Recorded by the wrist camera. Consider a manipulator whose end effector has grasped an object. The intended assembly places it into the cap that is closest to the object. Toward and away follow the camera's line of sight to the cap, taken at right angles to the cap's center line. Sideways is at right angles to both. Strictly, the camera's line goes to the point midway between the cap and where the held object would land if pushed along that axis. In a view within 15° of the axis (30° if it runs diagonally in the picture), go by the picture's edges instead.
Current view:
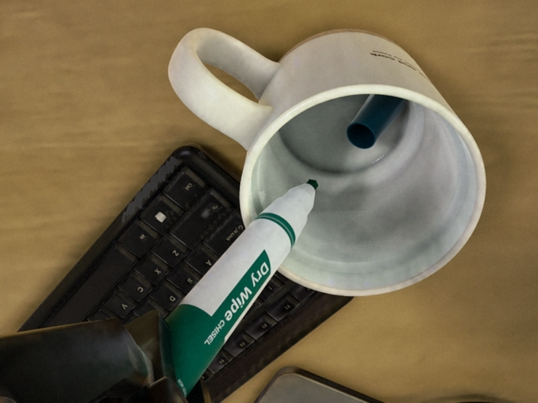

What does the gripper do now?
Swing the object's back end 8 degrees further from the camera, pivoting on its leading end. Shift the object 4.4 mm to the right and 5.6 mm nearer to the camera. Then push it straight in.

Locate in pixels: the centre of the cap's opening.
(360, 135)

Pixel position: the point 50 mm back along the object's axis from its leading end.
(256, 251)

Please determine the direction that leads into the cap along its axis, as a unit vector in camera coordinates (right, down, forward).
[0.51, -0.61, 0.60]

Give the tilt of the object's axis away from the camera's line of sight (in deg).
41 degrees

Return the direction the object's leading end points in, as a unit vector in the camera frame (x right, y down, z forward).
[0.47, -0.54, 0.70]

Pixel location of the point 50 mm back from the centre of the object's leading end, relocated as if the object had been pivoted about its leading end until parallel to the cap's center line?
(251, 260)

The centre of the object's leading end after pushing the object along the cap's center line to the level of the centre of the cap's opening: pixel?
(347, 137)

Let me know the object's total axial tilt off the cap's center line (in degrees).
8 degrees
